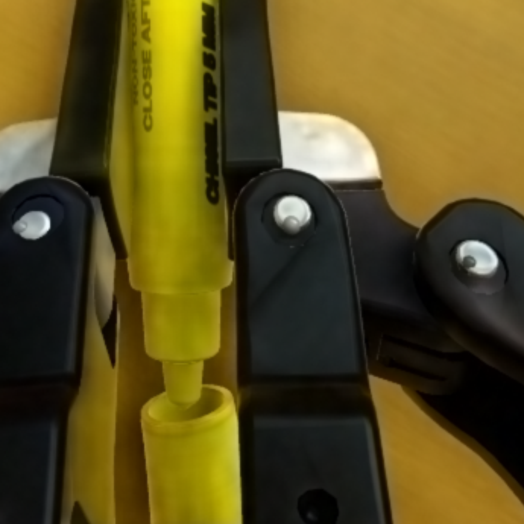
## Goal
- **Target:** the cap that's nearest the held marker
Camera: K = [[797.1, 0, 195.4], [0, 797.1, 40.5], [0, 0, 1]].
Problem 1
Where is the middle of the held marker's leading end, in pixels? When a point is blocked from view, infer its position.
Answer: [183, 411]
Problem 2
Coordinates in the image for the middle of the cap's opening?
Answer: [186, 404]
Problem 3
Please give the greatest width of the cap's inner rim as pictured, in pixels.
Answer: 77
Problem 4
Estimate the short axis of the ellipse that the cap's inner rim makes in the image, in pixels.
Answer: 32
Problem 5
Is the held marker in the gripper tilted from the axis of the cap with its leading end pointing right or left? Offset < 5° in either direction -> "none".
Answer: left
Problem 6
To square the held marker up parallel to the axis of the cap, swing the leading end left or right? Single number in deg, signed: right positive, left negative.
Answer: 8
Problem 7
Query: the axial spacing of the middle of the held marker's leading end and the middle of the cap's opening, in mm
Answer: 2
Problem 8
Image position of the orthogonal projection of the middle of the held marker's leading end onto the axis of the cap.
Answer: [184, 388]
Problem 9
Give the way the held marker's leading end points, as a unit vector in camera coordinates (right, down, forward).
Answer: [0.02, 1.00, -0.07]
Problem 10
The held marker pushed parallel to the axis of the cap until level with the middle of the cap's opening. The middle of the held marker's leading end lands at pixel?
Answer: [186, 427]
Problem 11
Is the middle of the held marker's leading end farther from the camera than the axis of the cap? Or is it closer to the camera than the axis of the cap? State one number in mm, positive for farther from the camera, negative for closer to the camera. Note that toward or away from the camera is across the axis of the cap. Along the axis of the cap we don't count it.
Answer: -8
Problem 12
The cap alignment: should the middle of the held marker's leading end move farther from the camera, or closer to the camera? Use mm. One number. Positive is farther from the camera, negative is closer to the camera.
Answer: 8
